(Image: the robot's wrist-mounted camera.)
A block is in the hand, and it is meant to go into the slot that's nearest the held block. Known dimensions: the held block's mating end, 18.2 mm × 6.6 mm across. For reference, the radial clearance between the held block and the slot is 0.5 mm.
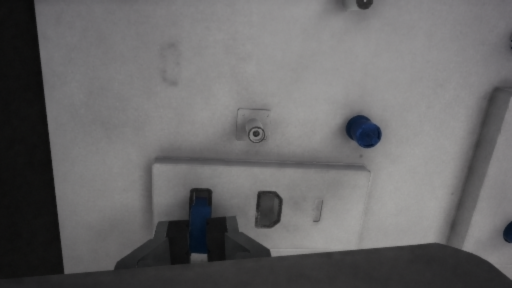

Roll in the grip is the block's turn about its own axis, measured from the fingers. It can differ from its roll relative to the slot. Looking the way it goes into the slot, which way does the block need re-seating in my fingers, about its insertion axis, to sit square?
Counterclockwise
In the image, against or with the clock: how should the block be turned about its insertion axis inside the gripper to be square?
against the clock
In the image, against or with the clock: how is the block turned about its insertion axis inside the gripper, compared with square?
with the clock
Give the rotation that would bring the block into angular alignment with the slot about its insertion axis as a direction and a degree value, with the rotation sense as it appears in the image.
anticlockwise 5 deg
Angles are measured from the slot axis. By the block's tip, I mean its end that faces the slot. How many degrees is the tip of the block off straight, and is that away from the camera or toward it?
5°, toward the camera
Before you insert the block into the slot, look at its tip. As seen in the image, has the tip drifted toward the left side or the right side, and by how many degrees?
The left side, 2 degrees
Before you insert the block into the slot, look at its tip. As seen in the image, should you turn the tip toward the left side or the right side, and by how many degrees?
The right side, 2 degrees
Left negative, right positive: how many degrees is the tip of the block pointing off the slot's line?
-2°
